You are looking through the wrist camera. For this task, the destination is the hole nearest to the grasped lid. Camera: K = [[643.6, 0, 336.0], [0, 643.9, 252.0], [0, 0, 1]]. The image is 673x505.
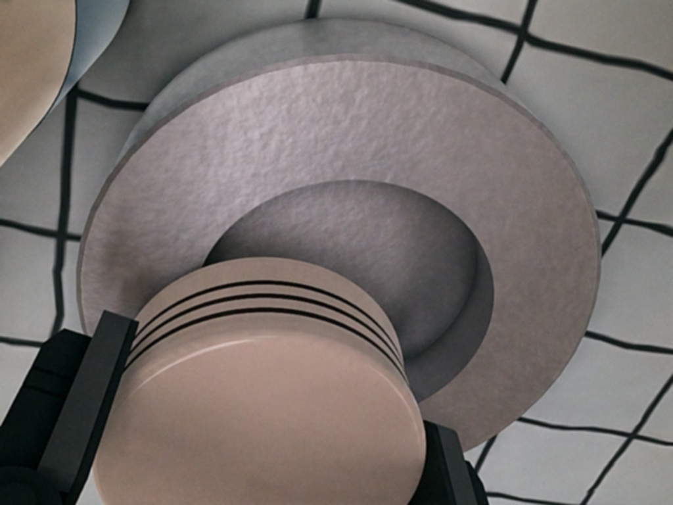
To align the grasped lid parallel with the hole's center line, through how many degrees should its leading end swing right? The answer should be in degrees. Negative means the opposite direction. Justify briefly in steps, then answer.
Leading end at (263, 379)
20 mm back along its center line: (263, 444)
If it were straight, that would be at (261, 449)
The difference has a component of 2.0 px right
At about 5.06 px/mm, that's 2.0 / 5.06 = 0.4 mm
Its back end leans asin(0.4 / 20) = 1° that way, so its leading end points left
Answer: 1
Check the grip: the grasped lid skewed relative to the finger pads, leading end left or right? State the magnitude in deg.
0°
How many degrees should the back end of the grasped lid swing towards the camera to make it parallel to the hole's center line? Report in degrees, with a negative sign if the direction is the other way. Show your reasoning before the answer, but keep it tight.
If it were straight, the grasped lid would be seen about 43° from end-on
It's seen about 39° from end-on
Its back end leans 43 - 39 = 4° towards the camera, so its leading end points away from the camera
Answer: -4
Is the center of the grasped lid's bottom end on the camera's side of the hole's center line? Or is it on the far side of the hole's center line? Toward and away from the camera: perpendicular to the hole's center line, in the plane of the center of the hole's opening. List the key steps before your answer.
Leading end at (263, 379), hole at (345, 316)
Gap along the axis ≈ 5.4 mm
Pushed straight in, it lands at (264, 363)
Its miss has a component of 42.6 px away from the camera
Scale that way ≈ 3.41 px/mm
Offset = 42.6 / 3.41 = 12.5 mm
Answer: Far side
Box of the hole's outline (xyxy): [192, 179, 493, 423]
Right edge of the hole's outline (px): (493, 307)
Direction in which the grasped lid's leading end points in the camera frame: [-0.09, -0.47, 0.88]
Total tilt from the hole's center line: 4°
